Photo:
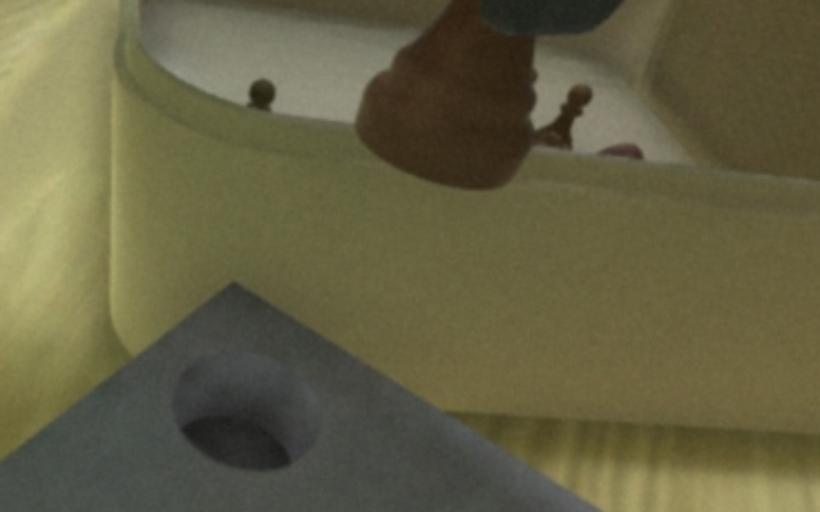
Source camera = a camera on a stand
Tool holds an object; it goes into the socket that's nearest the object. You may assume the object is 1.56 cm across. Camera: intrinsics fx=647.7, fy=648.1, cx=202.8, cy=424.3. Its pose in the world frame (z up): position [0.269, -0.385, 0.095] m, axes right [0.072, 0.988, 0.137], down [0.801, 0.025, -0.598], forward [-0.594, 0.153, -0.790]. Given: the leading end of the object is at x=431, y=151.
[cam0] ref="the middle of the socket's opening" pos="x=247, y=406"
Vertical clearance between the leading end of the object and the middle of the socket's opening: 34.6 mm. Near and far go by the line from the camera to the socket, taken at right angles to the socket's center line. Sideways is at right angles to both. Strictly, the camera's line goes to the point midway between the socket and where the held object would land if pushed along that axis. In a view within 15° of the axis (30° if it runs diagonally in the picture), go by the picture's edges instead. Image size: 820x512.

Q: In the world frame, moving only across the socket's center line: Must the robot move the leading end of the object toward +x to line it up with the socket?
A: Yes
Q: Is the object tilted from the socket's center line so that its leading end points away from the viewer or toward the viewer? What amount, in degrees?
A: 7.6° toward
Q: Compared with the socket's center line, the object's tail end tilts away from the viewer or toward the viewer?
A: Away
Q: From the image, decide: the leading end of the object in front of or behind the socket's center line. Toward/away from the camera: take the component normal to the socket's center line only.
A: Behind
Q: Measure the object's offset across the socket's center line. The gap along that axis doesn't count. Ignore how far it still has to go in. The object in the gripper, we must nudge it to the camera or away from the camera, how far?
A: To the camera, 7.6 mm.
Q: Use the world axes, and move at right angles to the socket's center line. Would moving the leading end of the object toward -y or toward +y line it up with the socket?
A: -y
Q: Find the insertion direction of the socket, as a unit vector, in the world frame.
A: [0.00, 0.00, -1.00]
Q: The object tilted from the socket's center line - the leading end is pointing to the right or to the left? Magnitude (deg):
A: 0.8° left
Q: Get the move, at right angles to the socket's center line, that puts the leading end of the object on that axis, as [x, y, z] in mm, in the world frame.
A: [3.3, -11.1, 0.0]
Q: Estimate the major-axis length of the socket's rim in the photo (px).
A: 152
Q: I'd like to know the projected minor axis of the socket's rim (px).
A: 115
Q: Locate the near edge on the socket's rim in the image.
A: x=222, y=464
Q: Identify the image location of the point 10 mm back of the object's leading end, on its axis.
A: x=485, y=31
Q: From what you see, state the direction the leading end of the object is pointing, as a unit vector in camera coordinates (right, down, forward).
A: [-0.19, 0.68, 0.70]
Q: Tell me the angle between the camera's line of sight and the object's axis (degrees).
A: 72.2
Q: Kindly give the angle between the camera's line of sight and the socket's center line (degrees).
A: 40.4
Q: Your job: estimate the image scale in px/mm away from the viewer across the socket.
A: 5.9
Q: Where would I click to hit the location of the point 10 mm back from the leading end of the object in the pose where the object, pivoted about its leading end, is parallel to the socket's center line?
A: x=483, y=35
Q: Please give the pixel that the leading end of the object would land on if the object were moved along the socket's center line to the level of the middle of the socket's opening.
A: x=325, y=389
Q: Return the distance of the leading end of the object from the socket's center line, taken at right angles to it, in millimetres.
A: 11.6
